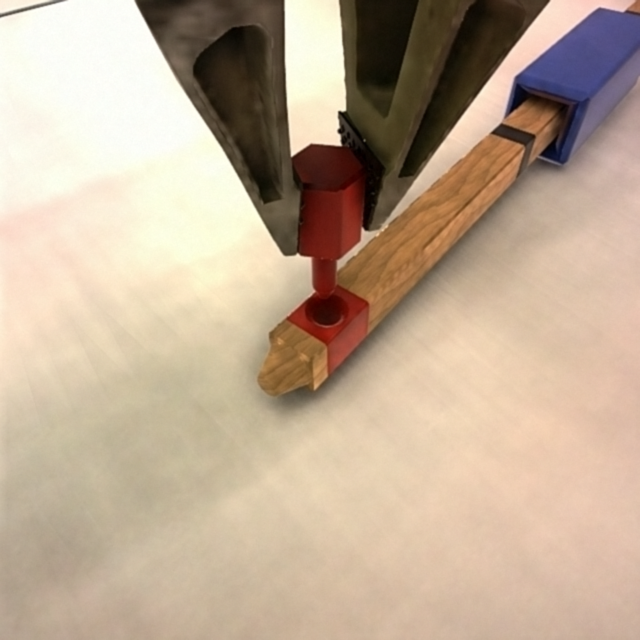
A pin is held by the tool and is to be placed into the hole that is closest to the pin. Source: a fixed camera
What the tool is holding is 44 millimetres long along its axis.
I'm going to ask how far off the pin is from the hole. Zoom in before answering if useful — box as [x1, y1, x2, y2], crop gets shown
[230, 200, 390, 360]
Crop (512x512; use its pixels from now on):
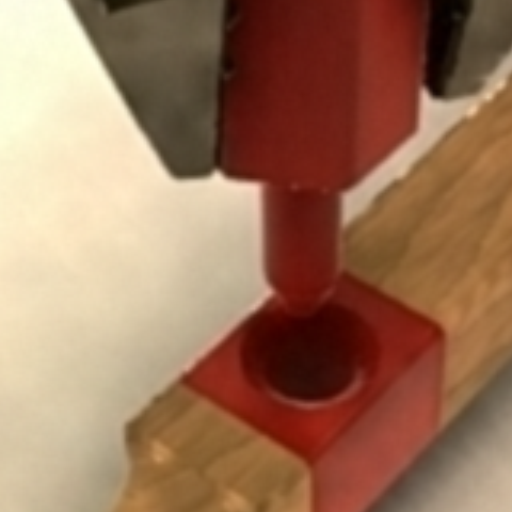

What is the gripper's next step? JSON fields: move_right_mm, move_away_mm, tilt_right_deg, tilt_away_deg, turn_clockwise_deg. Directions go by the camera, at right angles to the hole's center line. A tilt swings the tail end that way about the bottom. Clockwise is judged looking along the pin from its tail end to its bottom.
{"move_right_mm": 0.7, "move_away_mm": -3.2, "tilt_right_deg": -1, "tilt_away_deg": 1, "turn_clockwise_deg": 0}
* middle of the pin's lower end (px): [301, 306]
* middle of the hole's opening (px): [310, 352]
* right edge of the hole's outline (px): [374, 350]
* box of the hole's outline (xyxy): [246, 305, 373, 401]
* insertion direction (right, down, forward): [0.02, 0.65, 0.76]
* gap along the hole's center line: 2.7 mm
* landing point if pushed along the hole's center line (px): [302, 326]
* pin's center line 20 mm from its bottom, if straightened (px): [297, 138]
